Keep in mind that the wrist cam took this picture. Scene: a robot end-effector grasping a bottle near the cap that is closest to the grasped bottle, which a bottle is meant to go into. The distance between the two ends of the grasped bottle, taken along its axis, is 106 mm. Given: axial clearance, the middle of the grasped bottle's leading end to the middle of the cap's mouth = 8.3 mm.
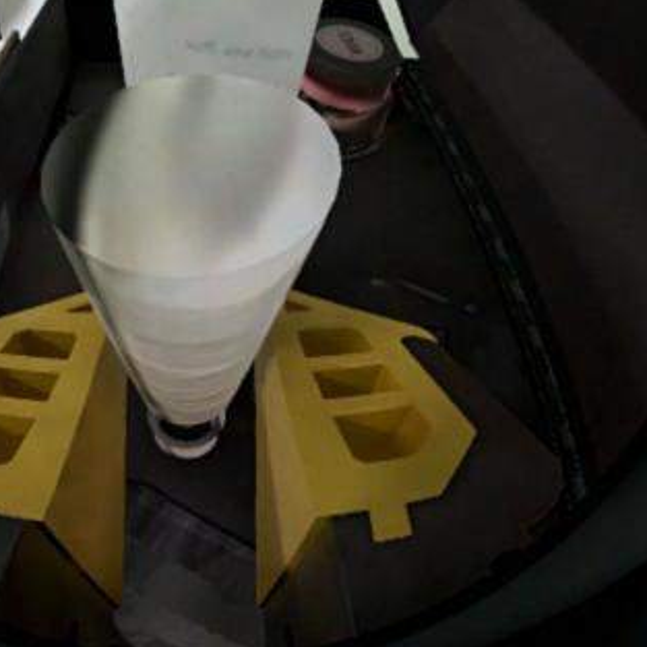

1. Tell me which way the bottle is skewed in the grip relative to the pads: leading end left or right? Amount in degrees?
1.5 deg left
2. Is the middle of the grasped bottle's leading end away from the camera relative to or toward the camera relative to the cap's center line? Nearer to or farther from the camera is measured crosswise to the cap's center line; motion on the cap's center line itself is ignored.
Away
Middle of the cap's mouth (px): (186, 413)
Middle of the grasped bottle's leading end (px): (186, 400)
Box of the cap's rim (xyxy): [155, 385, 217, 441]
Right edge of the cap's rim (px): (217, 414)
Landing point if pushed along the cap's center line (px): (186, 407)
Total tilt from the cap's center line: 4.0 deg
